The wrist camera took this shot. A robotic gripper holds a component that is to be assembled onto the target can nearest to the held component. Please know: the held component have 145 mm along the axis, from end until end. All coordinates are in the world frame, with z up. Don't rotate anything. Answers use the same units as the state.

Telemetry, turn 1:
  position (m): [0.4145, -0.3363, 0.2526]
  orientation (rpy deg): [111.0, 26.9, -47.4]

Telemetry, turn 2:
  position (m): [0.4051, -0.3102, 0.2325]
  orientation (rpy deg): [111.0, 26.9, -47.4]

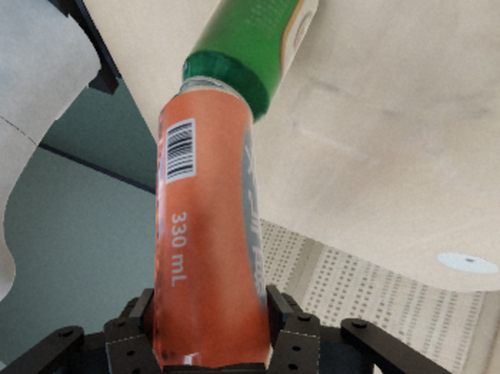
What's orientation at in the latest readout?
[111.0, 26.9, -47.4]
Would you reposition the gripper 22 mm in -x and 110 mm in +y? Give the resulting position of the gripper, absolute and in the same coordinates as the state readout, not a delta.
[0.3831, -0.2002, 0.2325]
